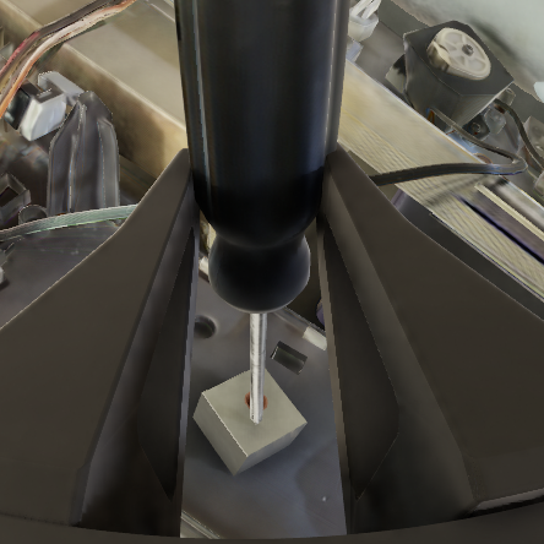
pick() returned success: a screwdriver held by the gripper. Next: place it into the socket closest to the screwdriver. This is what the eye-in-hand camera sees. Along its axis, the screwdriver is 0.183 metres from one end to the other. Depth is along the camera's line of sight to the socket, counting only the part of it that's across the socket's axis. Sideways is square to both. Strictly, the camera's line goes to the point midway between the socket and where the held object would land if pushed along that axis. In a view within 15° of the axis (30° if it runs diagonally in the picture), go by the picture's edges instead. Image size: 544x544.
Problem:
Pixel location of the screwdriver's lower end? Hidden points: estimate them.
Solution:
(256, 423)

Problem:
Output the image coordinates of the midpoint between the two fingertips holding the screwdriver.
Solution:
(257, 168)

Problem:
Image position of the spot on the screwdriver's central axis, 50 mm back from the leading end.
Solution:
(255, 356)

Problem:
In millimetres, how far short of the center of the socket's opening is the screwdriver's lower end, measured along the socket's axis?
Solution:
0.7 mm

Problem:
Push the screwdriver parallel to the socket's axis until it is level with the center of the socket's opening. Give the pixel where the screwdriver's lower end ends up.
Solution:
(255, 424)

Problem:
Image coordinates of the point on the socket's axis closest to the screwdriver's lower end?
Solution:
(256, 400)

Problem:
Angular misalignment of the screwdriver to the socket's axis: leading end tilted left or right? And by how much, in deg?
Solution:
right, 11.5 degrees

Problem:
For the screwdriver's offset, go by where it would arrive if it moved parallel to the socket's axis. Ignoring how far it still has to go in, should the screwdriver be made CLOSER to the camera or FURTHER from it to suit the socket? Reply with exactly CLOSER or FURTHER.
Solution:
FURTHER

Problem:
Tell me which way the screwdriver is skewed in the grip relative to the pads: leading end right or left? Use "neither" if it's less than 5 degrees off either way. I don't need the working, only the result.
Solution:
neither

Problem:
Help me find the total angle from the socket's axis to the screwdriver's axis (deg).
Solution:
12.5 degrees
